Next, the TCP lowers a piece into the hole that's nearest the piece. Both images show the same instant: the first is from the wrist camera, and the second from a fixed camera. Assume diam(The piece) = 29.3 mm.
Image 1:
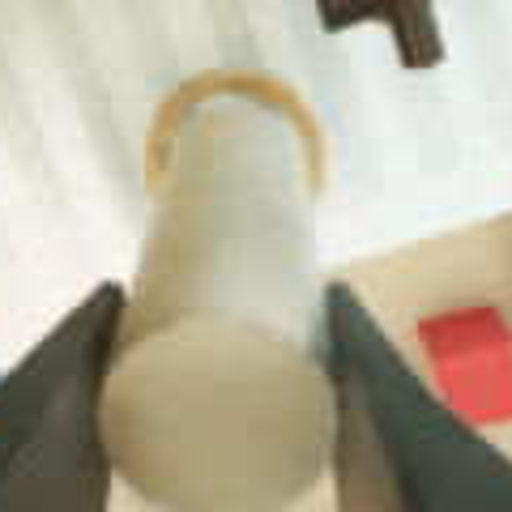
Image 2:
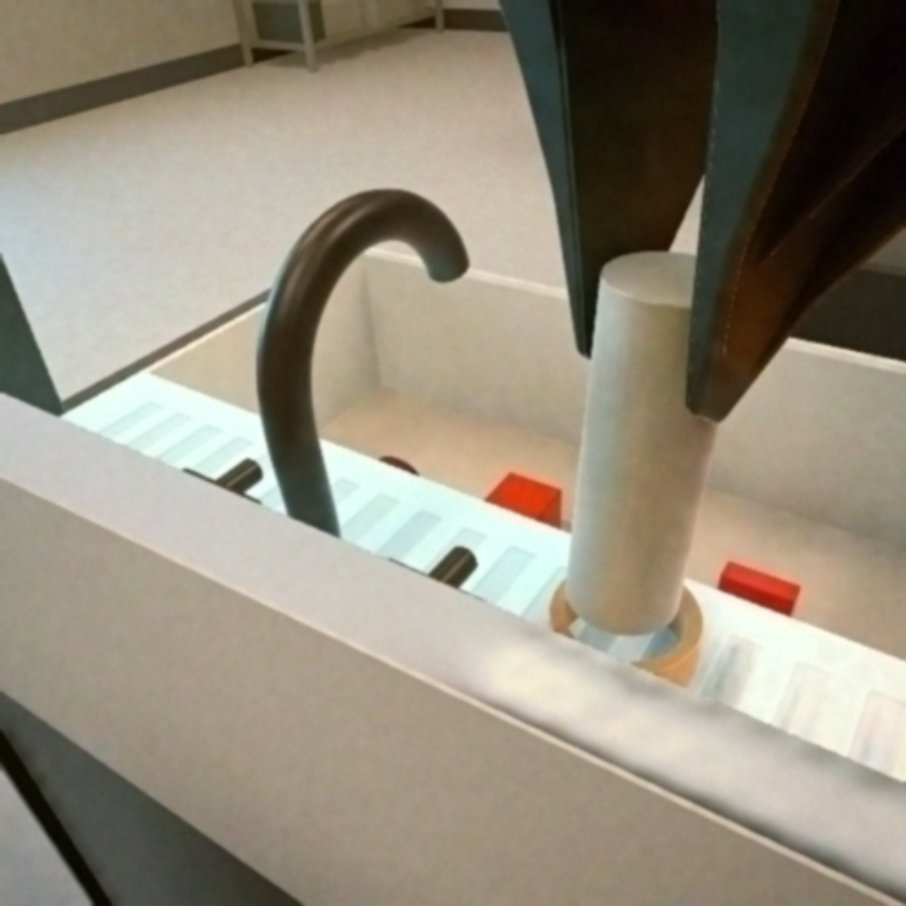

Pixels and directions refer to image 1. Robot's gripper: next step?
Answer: Tilt the piece's back end 4° toward the viewer, pivoting on its leading end. Move the piece 2 mm away from the viewer. Then push it straight in.
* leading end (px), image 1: (236, 168)
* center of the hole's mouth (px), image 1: (235, 166)
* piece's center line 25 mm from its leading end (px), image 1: (233, 215)
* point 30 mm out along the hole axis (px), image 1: (232, 211)
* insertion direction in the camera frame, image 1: [0.04, -0.28, 0.96]
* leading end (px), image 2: (621, 595)
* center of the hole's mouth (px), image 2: (625, 612)
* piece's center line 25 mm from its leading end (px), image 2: (633, 521)
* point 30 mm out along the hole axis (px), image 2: (633, 528)
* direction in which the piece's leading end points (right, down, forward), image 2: [-0.01, 0.83, 0.56]
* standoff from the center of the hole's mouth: 7 mm
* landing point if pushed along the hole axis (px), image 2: (619, 615)
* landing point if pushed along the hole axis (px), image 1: (236, 159)
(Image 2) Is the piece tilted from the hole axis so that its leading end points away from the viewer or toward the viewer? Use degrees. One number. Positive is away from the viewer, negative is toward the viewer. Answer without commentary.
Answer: -3
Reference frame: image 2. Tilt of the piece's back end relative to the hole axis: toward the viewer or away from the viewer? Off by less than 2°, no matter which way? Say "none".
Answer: away
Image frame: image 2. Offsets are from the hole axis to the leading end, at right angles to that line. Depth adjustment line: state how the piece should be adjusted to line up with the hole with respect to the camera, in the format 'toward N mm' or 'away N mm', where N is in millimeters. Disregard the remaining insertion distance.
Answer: away 1 mm
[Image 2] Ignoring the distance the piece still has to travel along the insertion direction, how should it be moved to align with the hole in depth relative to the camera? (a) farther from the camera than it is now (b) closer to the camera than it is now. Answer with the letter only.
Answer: a
